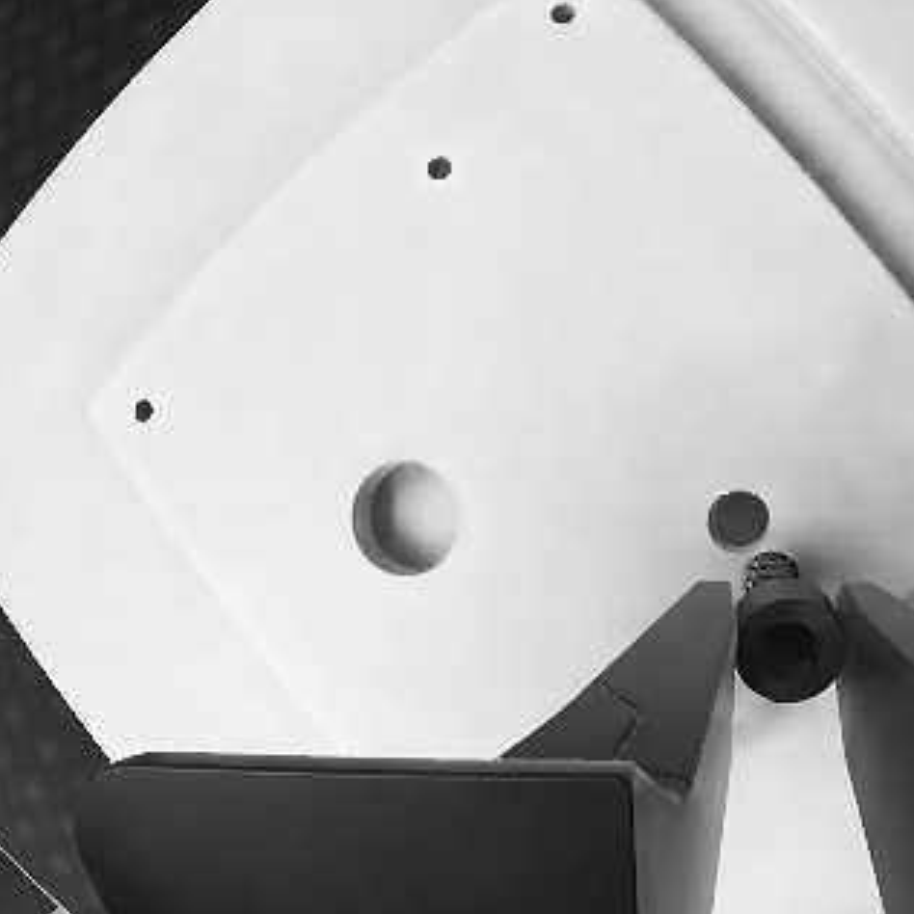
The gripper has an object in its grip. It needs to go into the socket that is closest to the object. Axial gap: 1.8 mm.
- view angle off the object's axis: 18°

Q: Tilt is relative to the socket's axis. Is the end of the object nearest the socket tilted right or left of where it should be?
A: left

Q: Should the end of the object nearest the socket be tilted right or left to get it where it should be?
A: right
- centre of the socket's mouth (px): [739, 521]

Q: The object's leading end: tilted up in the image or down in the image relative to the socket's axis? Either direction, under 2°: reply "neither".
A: up
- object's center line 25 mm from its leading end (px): [788, 642]
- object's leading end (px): [770, 578]

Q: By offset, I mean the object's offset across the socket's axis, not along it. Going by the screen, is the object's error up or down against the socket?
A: The error is down on the screen.

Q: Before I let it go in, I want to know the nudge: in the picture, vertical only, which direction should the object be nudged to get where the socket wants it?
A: Up
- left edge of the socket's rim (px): [707, 521]
